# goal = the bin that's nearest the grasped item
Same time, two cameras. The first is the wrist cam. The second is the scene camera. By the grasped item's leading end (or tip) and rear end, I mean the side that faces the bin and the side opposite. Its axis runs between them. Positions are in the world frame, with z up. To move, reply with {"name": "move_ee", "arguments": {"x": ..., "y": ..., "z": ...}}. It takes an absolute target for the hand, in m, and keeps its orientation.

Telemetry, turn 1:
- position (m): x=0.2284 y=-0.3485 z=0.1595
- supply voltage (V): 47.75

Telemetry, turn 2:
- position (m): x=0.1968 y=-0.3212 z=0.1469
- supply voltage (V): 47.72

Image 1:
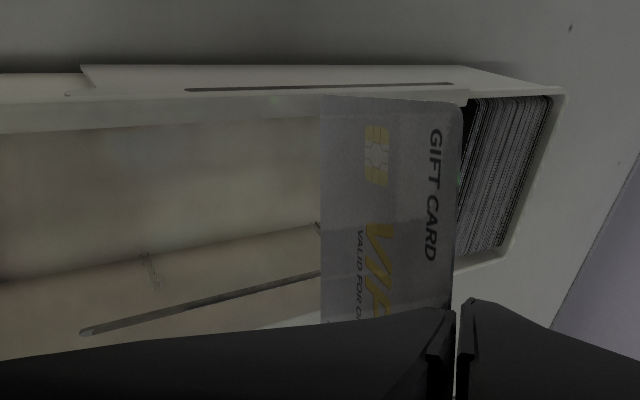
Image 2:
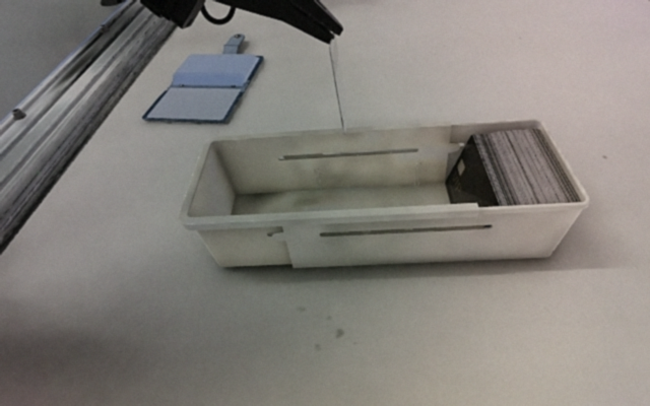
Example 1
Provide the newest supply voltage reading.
47.72 V
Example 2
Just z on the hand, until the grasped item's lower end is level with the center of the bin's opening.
{"name": "move_ee", "arguments": {"x": 0.1968, "y": -0.3212, "z": 0.1118}}
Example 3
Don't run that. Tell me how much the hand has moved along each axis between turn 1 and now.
x=-0.0316 y=0.0273 z=-0.0126
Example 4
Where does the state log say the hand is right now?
x=0.1968 y=-0.3212 z=0.1469
